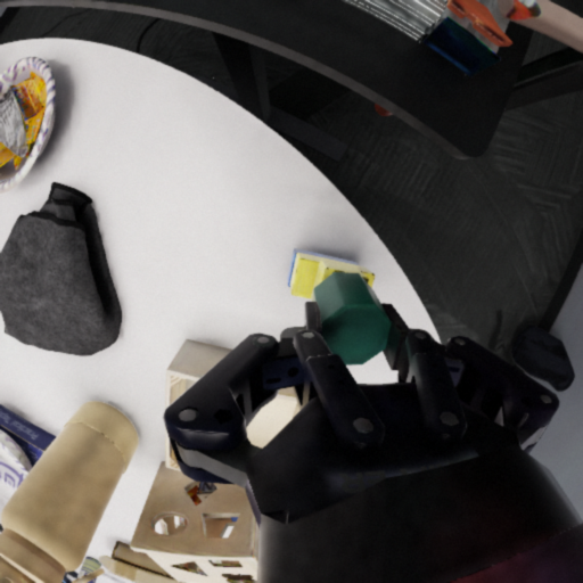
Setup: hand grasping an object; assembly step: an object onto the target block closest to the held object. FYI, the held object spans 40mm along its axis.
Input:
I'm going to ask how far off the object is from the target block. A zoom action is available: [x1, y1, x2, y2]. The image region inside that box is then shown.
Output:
[280, 240, 400, 360]
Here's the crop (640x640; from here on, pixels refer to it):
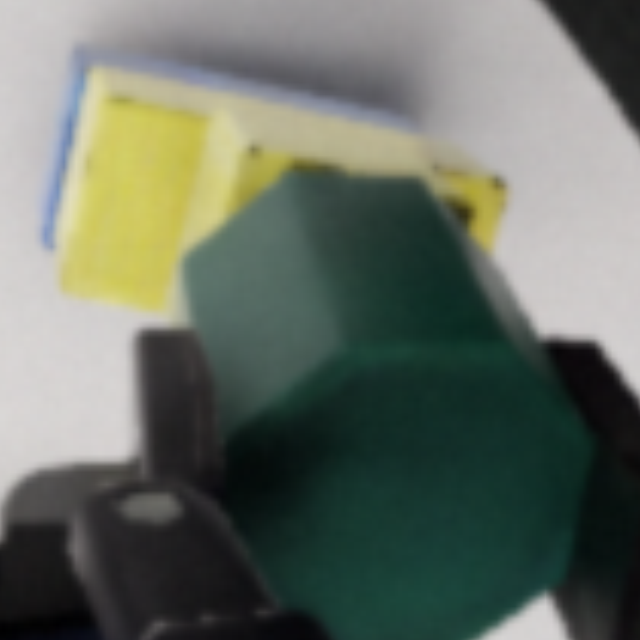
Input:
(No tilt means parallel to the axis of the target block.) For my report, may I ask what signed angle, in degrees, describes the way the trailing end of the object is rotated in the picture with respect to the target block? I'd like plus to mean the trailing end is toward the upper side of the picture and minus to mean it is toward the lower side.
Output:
-10°
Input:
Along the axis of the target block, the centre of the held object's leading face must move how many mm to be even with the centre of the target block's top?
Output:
11.0 mm
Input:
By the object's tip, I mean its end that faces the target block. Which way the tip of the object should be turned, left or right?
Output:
It should be turned to the left.
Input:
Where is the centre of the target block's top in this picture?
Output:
(331, 290)
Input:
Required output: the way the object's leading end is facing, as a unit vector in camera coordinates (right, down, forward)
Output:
[-0.01, -0.44, 0.90]
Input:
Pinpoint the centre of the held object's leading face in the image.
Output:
(332, 321)
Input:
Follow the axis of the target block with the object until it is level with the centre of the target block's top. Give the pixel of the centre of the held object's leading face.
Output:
(315, 293)
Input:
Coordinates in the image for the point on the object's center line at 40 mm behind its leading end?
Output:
(397, 517)
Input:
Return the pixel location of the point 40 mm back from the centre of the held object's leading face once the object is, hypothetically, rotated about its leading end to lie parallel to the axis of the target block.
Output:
(415, 454)
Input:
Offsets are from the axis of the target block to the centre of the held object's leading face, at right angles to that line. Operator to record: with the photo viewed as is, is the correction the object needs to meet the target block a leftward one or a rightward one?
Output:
Rightward
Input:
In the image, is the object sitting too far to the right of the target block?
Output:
No
